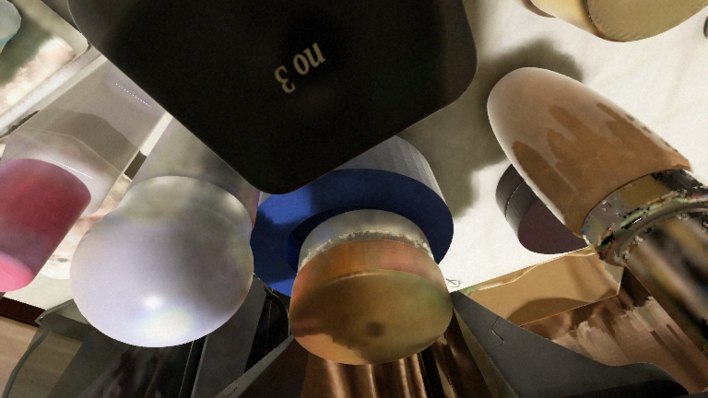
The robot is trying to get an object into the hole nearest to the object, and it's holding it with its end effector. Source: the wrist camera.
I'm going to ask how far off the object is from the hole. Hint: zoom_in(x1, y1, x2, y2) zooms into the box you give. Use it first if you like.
zoom_in(190, 118, 470, 398)
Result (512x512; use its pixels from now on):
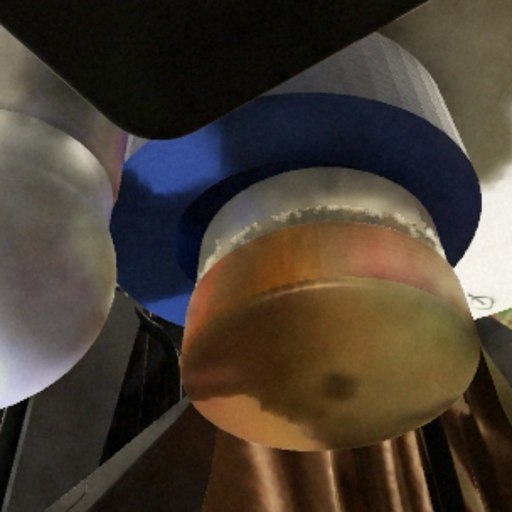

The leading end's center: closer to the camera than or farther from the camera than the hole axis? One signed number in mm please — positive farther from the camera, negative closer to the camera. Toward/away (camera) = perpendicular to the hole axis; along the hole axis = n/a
-4.2

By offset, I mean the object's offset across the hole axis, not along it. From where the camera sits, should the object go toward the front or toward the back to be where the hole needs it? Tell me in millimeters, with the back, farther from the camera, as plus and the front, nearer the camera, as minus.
+4.2 mm

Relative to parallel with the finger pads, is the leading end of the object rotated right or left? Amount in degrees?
1 degree left

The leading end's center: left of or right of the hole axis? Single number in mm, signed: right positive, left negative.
7.0

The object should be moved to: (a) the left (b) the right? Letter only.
a

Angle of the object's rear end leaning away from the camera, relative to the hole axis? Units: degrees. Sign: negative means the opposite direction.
-7

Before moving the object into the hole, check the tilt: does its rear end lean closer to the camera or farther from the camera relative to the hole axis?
Closer

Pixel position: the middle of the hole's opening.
[293, 244]

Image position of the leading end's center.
[319, 257]

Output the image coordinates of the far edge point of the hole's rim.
[303, 307]

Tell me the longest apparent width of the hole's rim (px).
237

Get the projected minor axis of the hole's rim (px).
147

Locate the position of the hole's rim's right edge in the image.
[410, 229]

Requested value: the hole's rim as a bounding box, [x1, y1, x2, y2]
[174, 160, 409, 308]

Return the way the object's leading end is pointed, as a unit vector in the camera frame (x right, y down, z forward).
[-0.05, -0.59, 0.81]

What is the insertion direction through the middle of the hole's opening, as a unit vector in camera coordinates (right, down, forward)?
[-0.10, -0.68, 0.73]

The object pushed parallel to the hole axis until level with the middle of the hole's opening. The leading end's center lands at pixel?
[315, 233]

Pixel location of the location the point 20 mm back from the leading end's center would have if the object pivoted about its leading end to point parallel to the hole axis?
[328, 319]
